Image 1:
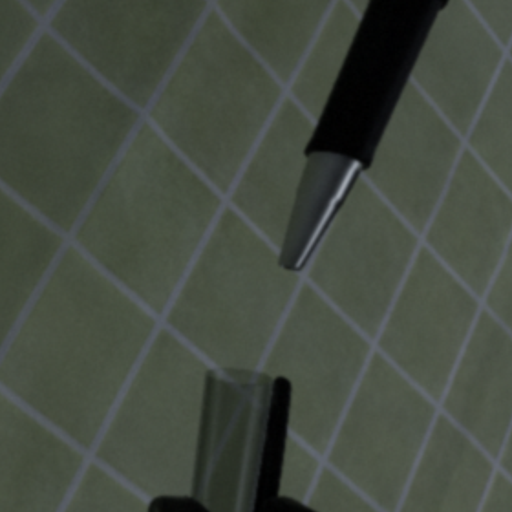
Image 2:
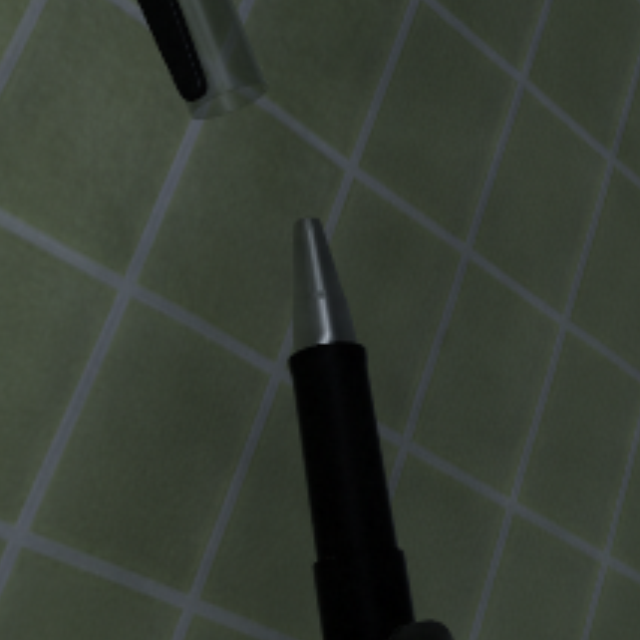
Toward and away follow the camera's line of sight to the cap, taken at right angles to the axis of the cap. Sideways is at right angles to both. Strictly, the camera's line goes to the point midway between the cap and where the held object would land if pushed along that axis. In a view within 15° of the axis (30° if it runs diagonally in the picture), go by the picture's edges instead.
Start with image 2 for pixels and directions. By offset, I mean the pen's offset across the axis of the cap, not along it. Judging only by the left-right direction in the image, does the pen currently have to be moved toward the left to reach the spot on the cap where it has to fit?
Yes

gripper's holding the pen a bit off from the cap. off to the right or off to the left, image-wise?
to the right

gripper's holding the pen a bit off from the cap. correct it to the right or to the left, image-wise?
to the left

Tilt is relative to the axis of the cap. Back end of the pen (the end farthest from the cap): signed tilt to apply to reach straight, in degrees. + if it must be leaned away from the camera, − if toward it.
14.1°

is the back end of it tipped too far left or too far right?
left

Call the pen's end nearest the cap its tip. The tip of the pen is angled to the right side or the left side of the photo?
It is angled to the right side.

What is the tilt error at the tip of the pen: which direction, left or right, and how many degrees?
Right, 12.4°

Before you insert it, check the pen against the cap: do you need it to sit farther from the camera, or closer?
Farther

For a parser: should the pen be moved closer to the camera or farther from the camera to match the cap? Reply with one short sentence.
It should be moved farther from the camera.

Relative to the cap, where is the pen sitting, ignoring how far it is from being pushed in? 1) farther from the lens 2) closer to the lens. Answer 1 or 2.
2
